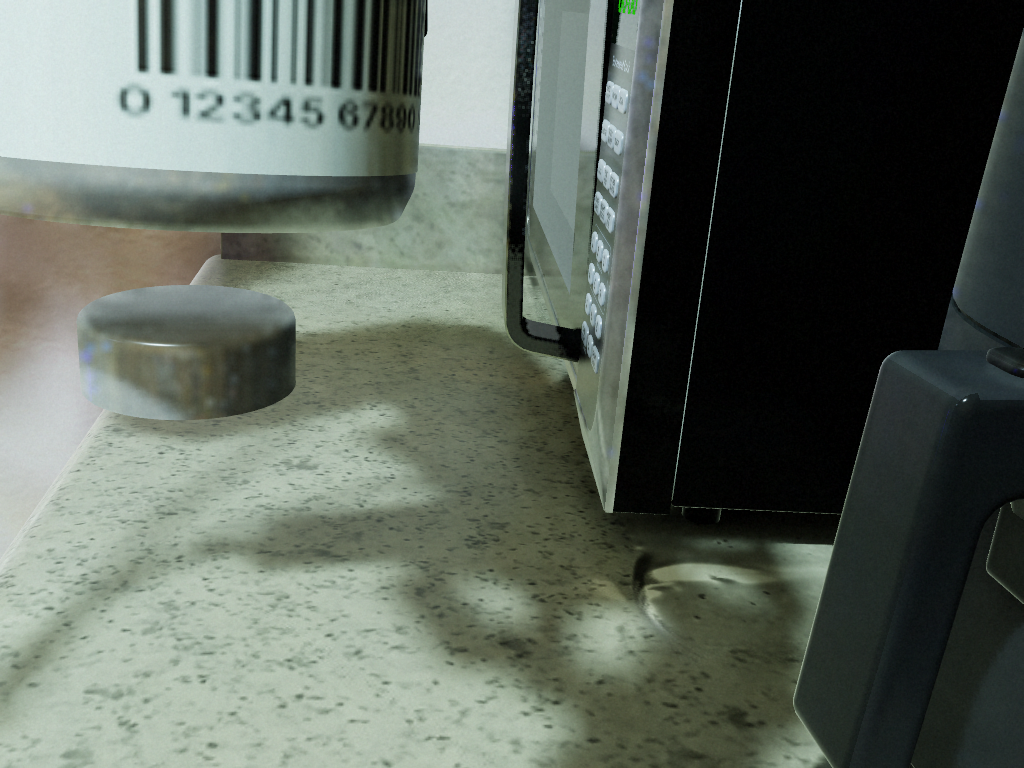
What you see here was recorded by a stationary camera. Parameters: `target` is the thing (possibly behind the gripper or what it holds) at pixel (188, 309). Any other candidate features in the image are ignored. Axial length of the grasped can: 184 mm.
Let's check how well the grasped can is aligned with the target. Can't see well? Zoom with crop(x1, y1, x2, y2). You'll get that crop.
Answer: crop(0, 0, 600, 600)
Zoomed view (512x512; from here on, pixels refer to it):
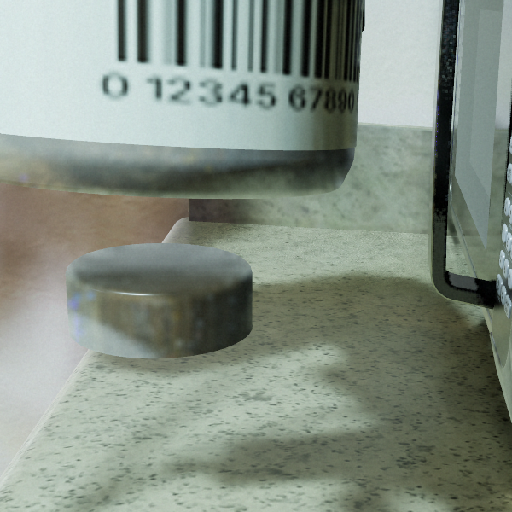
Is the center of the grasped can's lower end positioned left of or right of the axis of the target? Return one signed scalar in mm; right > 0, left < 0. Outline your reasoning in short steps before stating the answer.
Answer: Lower end at (161, 177), target at (161, 264)
Gap along the axis ≈ 13.2 mm
Pushed straight on, it lands at (163, 269)
Its miss has a component of 1.9 px right
Scale that way ≈ 7.25 px/mm
Offset = 1.9 / 7.25 = 0.3 mm
Answer: 0.3
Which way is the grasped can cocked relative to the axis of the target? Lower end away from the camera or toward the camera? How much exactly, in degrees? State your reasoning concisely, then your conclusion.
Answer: If it were straight, the grasped can would be seen about 78° from end-on
It's seen about 84° from end-on
Its top leans 84 - 78 = 6° away from the camera, so its lower end points toward the camera
Answer: toward, 6°
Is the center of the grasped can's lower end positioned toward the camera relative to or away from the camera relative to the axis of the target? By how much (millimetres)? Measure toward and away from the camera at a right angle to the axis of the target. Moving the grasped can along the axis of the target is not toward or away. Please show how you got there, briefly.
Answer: Lower end at (161, 177), target at (161, 264)
Gap along the axis ≈ 13.2 mm
Pushed straight on, it lands at (163, 269)
Its miss has a component of 5.3 px toward the camera
Scale that way ≈ 2.0 px/mm
Offset = 5.3 / 2.0 = 2.6 mm
Answer: toward, 2.6 mm
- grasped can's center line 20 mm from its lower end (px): (161, 25)
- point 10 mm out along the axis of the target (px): (159, 196)
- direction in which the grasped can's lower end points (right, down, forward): [-0.07, 0.97, 0.24]
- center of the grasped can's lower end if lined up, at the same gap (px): (159, 173)
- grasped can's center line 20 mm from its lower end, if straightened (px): (158, 25)
